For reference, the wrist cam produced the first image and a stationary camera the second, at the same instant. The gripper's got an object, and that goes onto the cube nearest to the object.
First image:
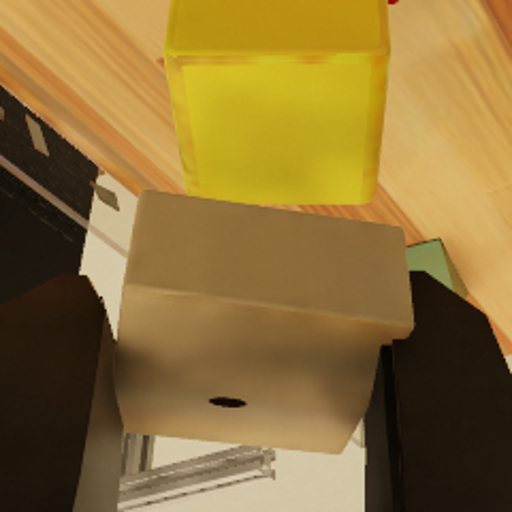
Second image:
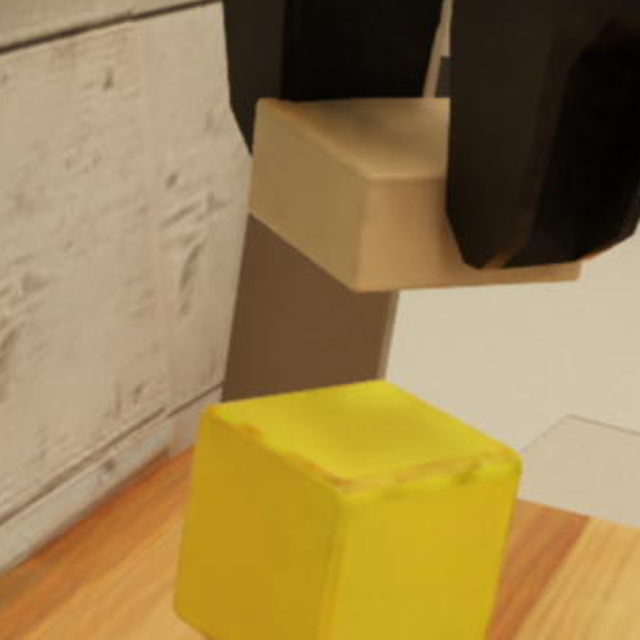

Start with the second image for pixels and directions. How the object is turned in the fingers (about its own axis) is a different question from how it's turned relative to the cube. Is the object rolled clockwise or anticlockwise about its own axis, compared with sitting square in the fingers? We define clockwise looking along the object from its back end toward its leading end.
clockwise

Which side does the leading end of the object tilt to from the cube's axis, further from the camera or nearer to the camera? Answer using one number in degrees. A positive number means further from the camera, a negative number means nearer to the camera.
+1

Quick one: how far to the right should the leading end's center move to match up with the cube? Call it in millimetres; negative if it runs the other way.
-1.6

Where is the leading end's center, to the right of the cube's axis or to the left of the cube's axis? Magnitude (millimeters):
1.6 mm right

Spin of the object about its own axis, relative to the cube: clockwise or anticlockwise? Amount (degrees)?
13° clockwise

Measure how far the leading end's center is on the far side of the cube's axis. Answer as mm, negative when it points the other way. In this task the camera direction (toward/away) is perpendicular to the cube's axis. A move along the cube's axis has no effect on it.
-2.2

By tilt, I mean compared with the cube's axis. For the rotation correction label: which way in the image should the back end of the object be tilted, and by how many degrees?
Right, 3°

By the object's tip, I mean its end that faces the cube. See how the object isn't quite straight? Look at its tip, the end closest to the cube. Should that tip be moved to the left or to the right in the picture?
Left
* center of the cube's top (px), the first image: [278, 141]
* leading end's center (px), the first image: [251, 284]
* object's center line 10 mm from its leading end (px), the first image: [249, 354]
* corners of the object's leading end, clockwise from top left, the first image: [139, 184], [405, 223], [338, 361], [120, 337]
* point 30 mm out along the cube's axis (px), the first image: [273, 329]
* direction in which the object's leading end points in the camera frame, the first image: [-0.01, -0.79, 0.62]
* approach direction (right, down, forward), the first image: [0.01, -0.82, 0.58]
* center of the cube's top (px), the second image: [366, 425]
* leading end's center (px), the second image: [410, 247]
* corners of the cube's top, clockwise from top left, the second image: [201, 396], [385, 372], [528, 453], [344, 486]
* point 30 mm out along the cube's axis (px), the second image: [406, 191]
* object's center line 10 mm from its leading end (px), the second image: [420, 165]
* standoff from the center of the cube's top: 24.0 mm
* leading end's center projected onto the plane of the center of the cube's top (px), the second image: [378, 433]
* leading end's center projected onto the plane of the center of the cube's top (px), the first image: [259, 139]

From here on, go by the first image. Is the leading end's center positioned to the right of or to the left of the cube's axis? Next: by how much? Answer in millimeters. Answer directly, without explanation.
2.7 mm left

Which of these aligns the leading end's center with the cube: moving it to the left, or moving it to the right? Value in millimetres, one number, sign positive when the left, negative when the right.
-2.7
